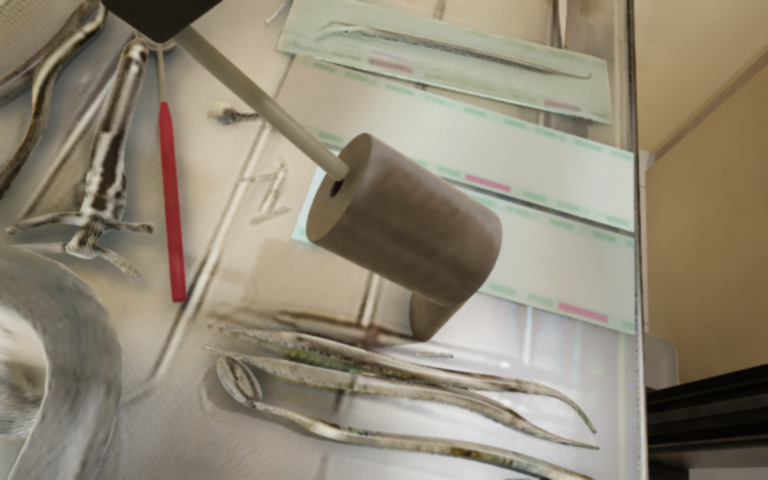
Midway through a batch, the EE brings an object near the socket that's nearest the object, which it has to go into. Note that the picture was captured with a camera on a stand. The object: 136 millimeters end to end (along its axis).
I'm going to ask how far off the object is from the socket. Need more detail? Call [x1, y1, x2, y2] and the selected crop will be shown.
[240, 100, 420, 280]
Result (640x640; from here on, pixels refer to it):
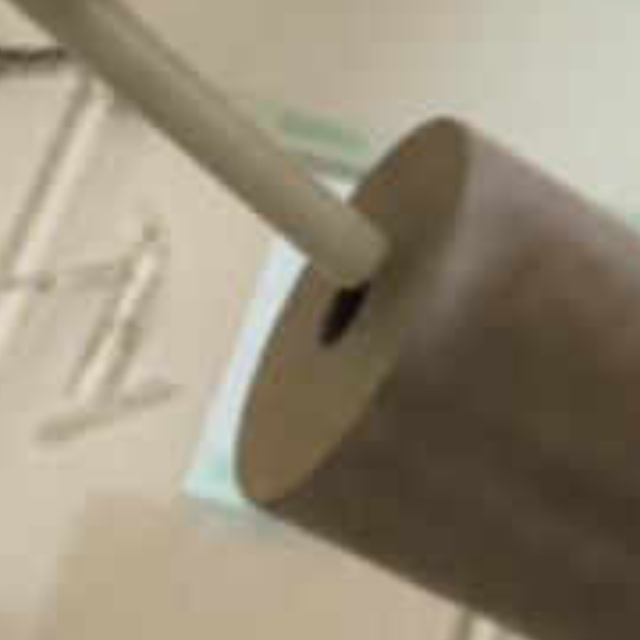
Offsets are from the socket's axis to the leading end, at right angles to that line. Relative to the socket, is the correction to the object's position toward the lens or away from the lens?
Away from the lens
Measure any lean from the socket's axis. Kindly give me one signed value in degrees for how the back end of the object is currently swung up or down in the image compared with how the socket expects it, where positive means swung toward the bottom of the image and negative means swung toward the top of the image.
-11°
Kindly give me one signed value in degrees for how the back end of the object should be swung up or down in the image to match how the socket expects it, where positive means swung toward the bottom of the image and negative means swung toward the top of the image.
+11°
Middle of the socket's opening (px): [344, 307]
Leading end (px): [367, 265]
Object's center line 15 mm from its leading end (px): [222, 138]
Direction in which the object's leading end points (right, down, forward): [0.69, 0.58, 0.44]
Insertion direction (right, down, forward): [0.81, 0.42, 0.41]
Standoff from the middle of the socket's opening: 2.1 mm
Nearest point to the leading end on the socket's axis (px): [322, 295]
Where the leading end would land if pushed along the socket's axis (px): [390, 278]
